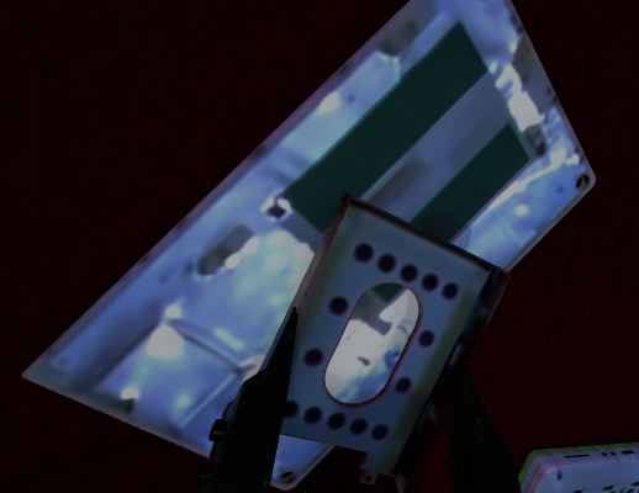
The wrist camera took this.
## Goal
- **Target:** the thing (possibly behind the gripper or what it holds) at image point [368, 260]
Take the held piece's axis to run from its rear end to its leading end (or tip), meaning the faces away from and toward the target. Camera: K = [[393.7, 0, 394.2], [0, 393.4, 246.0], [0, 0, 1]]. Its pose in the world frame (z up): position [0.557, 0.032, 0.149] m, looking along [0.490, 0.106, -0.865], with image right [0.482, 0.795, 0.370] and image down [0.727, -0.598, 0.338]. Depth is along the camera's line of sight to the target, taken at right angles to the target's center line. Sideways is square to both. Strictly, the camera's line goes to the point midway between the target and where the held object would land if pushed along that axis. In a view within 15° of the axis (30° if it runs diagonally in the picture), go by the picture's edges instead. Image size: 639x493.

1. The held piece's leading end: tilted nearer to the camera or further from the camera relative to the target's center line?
further
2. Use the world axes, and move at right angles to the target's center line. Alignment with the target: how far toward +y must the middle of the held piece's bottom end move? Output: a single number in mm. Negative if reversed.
+22.9
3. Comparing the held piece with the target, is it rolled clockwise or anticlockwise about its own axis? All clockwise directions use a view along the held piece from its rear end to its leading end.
anticlockwise
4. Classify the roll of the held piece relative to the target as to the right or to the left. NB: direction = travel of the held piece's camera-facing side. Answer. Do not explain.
left
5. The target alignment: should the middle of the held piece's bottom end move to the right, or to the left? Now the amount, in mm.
21.3 mm right
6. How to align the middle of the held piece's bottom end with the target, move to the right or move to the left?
right
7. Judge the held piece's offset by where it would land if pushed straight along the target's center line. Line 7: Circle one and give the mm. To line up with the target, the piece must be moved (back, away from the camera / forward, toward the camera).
Forward, toward the camera, 23.8 mm
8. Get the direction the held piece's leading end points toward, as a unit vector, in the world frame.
[0.15, -0.02, -0.99]
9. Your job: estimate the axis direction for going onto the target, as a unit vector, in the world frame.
[0.00, 0.00, -1.00]
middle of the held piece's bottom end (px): [367, 356]
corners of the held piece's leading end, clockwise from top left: [342, 191], [499, 267], [388, 488], [217, 457]
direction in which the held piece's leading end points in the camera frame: [-0.31, -0.21, 0.93]
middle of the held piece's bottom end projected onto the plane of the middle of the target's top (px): [352, 327]
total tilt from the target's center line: 9°
